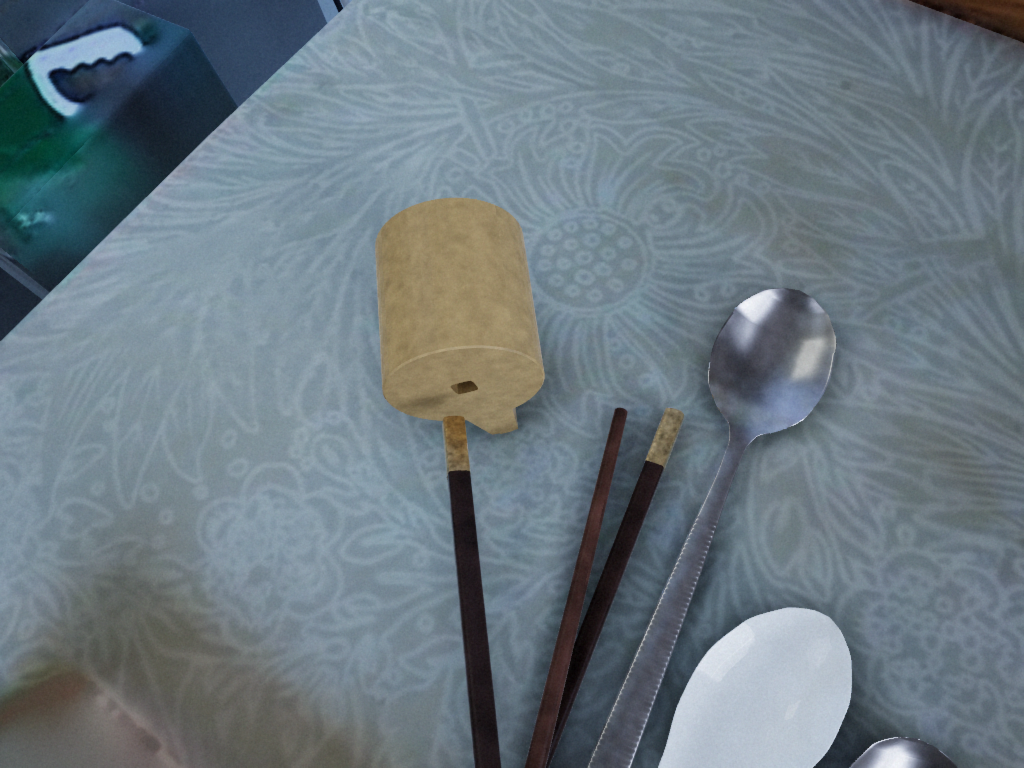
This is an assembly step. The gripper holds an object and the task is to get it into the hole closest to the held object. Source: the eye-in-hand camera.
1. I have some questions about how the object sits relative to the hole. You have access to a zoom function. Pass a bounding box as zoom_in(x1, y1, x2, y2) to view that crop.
zoom_in(380, 370, 530, 520)
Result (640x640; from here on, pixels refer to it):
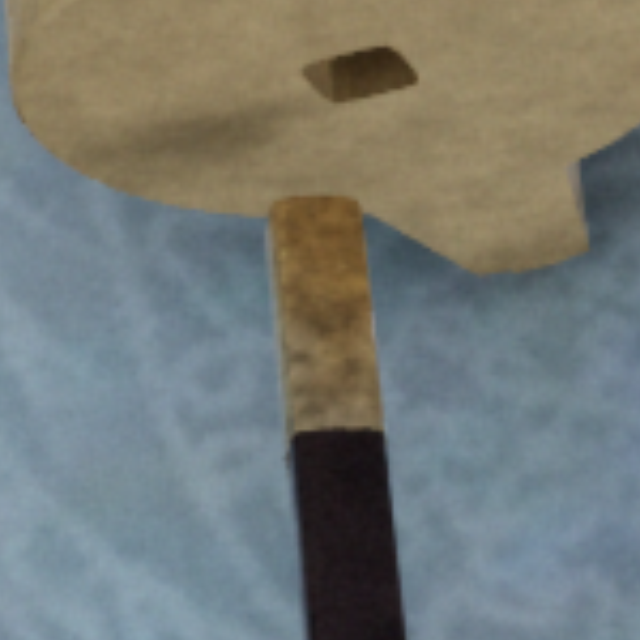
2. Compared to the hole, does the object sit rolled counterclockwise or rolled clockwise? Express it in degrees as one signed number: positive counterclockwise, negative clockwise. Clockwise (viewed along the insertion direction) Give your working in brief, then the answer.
Across its leading end, its midline runs from (265, 217) to (358, 215)
Matched to the hole, that would run from (269, 230) to (355, 202)
So it's rolled about 26° clockwise
Answer: -26
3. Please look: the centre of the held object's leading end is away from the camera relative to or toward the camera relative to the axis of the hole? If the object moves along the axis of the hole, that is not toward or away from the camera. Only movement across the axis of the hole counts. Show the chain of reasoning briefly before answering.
Leading end at (312, 216), hole at (360, 75)
Gap along the axis ≈ 9.9 mm
Pushed straight in, it lands at (301, 98)
Its miss has a component of 17.9 px away from the camera
Scale that way ≈ 5.83 px/mm
Offset = 17.9 / 5.83 = 3.1 mm
Answer: away
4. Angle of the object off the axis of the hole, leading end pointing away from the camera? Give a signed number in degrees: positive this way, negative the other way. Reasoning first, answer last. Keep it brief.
If it were straight, the object would be seen about 66° from end-on
It's seen about 51° from end-on
Its back end leans 66 - 51 = 15° toward the camera, so its leading end points away from the camera
Answer: 15
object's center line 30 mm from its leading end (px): (345, 551)
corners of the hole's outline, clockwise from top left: (294, 67), (390, 42), (425, 83), (331, 106)
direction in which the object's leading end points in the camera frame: [-0.13, -0.75, 0.65]
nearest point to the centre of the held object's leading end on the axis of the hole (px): (372, 193)
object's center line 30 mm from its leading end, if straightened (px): (347, 598)
